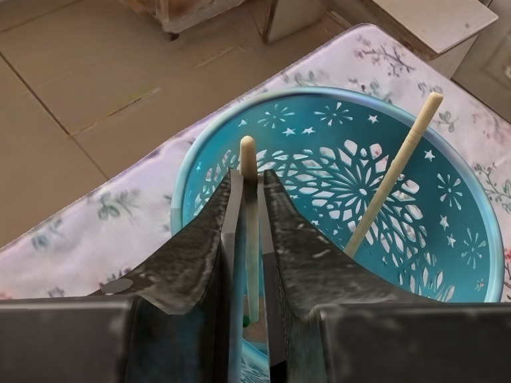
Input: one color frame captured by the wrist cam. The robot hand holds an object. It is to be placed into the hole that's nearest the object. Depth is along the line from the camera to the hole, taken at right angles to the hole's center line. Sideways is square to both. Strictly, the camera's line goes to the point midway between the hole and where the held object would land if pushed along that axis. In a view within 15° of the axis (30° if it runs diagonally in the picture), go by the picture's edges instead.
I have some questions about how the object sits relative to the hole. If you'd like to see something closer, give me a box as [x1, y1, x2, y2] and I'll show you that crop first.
[190, 270, 290, 370]
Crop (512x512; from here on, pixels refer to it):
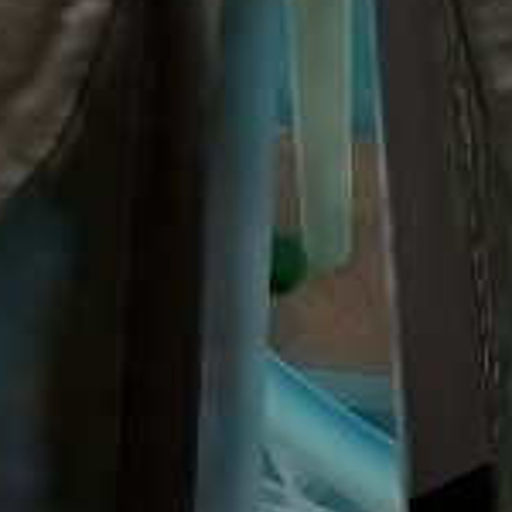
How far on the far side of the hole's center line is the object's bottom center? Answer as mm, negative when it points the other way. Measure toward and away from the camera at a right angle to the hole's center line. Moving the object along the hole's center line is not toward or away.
2.7
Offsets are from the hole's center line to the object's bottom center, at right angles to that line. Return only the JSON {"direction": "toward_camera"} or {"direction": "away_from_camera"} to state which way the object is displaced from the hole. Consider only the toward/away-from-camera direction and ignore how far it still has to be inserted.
{"direction": "away_from_camera"}
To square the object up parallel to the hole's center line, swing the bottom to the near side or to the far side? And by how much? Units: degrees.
near side, 4.9°
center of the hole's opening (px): (276, 264)
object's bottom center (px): (327, 247)
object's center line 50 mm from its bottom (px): (323, 129)
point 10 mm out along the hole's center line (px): (286, 241)
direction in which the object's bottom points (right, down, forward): [0.01, 0.47, 0.88]
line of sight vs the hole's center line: 16.3°
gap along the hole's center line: 5.7 mm
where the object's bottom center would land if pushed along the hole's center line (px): (321, 260)
